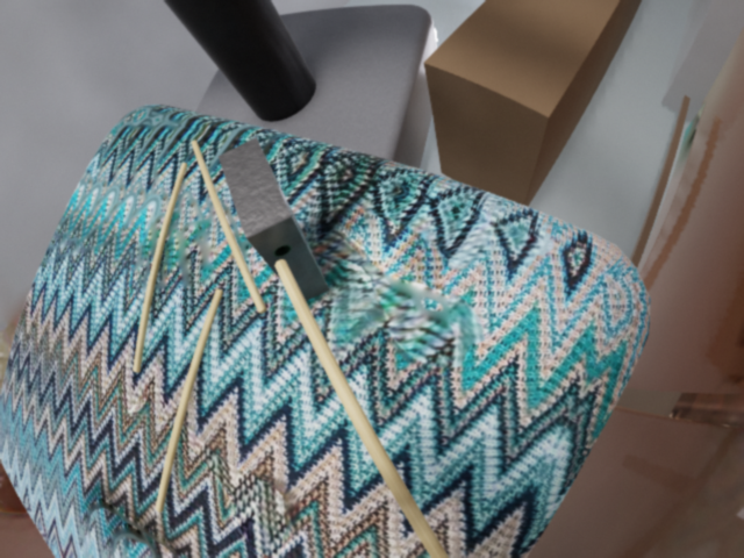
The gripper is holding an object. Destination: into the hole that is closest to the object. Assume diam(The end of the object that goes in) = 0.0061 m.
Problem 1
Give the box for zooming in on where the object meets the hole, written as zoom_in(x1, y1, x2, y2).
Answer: zoom_in(230, 230, 350, 350)
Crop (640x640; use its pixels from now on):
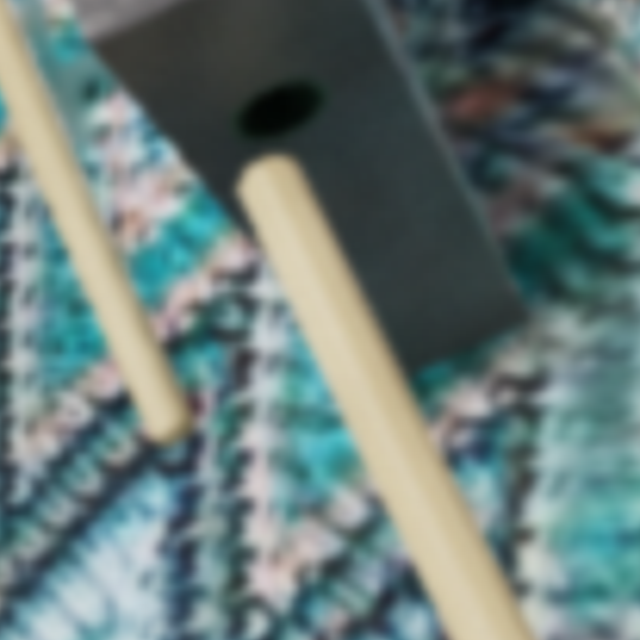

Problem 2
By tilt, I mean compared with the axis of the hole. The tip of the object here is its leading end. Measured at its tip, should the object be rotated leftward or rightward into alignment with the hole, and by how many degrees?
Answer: Rightward, 2°

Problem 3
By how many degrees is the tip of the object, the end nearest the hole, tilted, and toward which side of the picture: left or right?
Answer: 2° to the left

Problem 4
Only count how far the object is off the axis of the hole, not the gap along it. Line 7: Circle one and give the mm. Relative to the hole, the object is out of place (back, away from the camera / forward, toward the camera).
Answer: Forward, toward the camera, 2 mm

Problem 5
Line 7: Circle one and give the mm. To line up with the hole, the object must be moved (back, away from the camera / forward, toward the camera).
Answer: Back, away from the camera, 2 mm

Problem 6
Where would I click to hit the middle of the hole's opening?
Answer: [280, 110]

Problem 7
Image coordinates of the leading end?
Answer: [264, 169]

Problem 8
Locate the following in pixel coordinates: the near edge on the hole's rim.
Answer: [272, 89]

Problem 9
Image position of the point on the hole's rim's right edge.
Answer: [322, 92]

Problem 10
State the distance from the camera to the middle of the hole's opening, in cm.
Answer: 18.6 cm

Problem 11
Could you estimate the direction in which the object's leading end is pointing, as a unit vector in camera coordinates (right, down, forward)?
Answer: [-0.47, -0.83, 0.30]

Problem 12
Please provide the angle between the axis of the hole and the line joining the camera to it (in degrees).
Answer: 61

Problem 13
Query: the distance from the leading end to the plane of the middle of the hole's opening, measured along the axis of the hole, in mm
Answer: 6

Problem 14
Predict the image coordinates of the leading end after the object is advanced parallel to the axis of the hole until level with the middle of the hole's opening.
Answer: [241, 114]

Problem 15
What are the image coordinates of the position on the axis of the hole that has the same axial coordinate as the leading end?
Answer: [303, 164]
